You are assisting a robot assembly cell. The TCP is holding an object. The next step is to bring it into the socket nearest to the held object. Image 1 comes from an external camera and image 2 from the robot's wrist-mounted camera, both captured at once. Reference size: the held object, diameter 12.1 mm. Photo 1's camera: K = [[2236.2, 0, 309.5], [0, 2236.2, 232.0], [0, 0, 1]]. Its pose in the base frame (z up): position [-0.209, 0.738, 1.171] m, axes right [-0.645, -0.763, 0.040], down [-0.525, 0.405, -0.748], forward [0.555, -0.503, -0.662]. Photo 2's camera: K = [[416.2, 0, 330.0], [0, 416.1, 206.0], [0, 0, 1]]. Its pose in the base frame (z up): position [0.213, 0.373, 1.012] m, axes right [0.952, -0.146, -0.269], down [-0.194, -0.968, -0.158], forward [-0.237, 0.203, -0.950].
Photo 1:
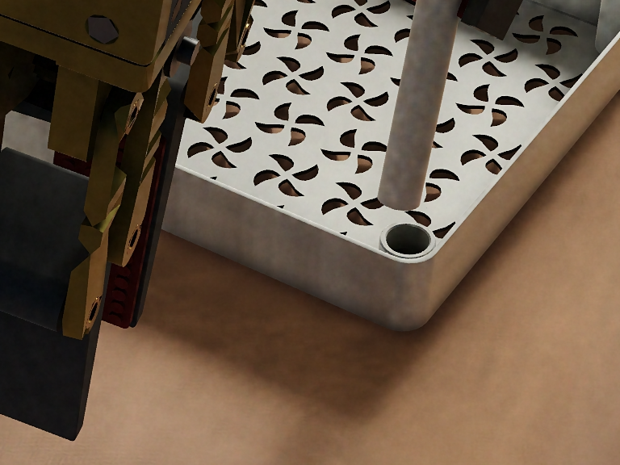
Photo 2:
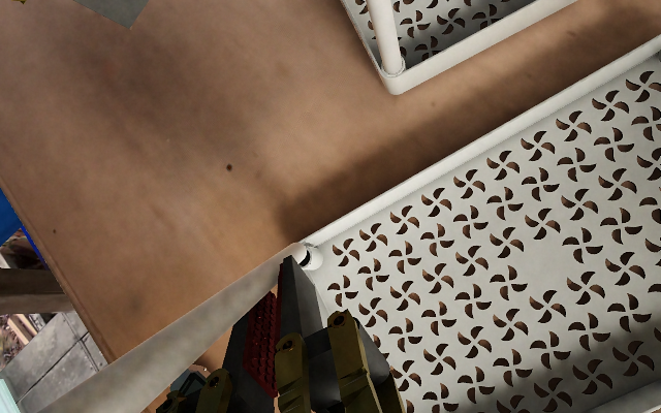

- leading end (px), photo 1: (398, 200)
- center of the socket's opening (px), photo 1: (407, 239)
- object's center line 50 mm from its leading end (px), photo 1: (431, 37)
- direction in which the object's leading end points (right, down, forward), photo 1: [-0.16, 0.87, 0.47]
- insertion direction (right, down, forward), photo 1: [-0.04, 0.75, 0.66]
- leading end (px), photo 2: (297, 251)
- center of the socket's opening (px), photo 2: (300, 257)
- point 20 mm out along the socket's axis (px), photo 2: (289, 255)
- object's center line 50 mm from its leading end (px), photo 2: (276, 268)
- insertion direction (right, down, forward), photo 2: [0.27, 0.16, 0.95]
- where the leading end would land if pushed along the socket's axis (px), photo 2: (304, 252)
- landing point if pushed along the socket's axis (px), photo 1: (395, 237)
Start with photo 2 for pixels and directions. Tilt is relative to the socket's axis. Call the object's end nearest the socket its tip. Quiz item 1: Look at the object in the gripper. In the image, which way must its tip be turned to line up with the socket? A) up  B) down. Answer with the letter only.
B
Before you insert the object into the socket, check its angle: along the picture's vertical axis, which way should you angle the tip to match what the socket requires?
Down
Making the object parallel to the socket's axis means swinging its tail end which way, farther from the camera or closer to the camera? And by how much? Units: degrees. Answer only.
farther, 9°
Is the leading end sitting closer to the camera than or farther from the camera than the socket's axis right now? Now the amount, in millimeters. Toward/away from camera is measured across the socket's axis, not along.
closer, 2 mm
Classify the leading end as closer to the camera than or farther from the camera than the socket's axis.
closer
